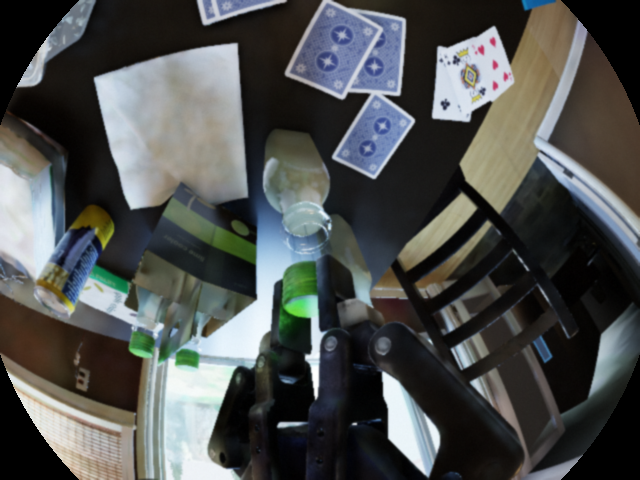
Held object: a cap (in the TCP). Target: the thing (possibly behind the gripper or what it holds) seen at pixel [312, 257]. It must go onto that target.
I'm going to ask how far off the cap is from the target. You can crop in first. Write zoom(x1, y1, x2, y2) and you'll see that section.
zoom(230, 220, 350, 340)
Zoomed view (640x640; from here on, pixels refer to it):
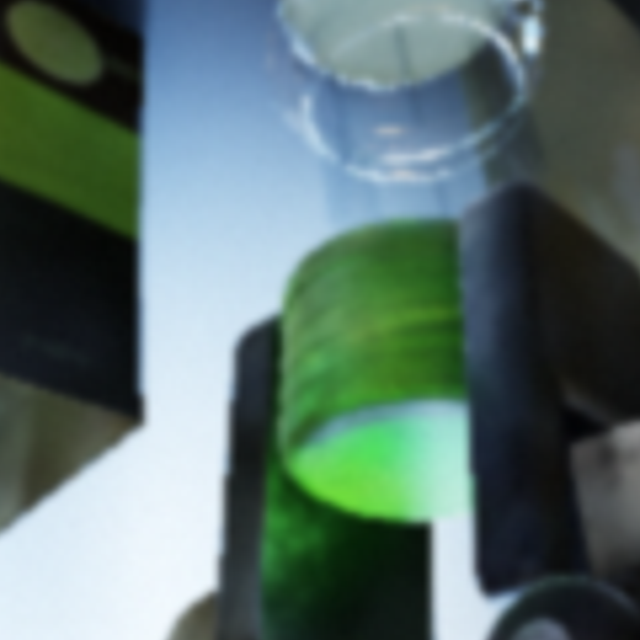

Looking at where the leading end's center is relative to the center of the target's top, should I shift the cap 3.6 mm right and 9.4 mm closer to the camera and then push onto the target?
Not yet. Tilt the cap's back end 7.2 degrees right and 3.2 degrees closer to the camera, pivoting on its leading end. Then make that move, and slide it straight on.

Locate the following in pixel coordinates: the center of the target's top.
[438, 199]

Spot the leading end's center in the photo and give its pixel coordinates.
[419, 299]

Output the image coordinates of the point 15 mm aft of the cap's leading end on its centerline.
[425, 438]

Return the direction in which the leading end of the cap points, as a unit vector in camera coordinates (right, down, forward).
[-0.06, -0.72, 0.69]

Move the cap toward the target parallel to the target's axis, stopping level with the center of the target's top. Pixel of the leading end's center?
[414, 271]

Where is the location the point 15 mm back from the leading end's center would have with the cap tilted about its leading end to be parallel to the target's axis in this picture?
[445, 430]

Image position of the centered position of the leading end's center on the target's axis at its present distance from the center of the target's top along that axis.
[444, 227]
